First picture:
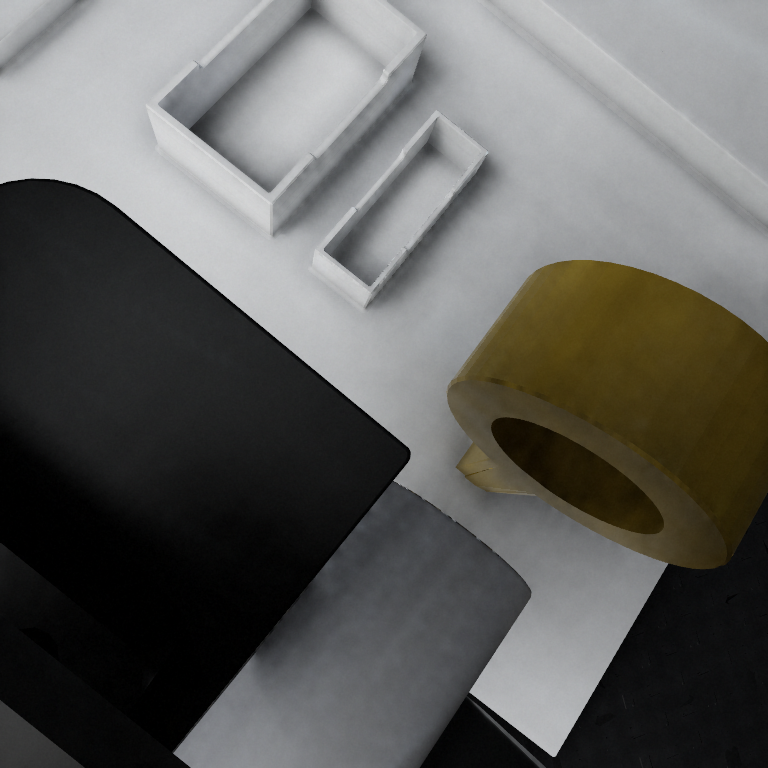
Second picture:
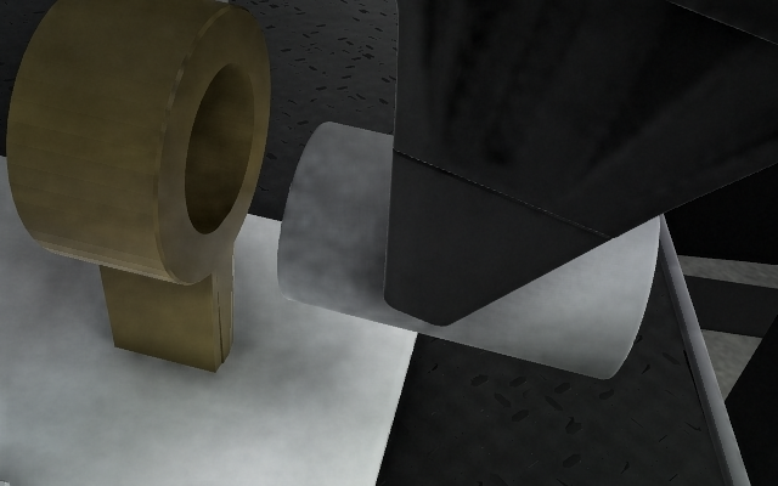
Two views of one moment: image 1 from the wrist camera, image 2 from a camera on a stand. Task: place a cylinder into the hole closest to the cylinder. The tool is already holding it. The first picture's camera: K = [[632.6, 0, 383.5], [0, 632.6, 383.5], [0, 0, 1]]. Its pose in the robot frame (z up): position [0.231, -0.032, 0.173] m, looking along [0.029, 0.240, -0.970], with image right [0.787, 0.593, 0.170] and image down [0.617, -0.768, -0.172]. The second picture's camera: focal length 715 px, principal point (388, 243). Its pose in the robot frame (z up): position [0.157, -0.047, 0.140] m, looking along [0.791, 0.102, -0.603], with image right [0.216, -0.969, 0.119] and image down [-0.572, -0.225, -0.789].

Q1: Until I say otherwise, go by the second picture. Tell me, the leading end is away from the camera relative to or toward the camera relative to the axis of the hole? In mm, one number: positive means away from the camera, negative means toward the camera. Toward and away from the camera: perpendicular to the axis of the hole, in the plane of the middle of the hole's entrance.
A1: -9.0
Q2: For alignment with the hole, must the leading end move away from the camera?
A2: yes
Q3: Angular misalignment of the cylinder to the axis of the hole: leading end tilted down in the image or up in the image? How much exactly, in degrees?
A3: up, 0.5 degrees
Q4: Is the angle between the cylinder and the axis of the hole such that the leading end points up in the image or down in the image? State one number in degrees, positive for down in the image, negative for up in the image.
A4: -0.5
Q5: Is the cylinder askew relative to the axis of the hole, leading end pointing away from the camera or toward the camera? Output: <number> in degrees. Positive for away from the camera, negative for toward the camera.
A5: +0.7
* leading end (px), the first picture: (452, 531)
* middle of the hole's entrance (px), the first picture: (571, 476)
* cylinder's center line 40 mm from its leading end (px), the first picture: (305, 738)
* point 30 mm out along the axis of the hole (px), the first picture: (478, 619)
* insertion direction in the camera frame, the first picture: [0.59, -0.77, 0.24]
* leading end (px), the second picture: (305, 210)
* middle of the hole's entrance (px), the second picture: (223, 150)
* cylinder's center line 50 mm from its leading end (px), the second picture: (578, 275)
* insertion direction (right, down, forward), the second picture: [-0.97, -0.22, 0.10]
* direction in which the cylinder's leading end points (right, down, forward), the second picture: [-0.97, -0.23, 0.11]
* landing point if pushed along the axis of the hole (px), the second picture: (197, 185)
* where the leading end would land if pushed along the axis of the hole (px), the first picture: (517, 436)
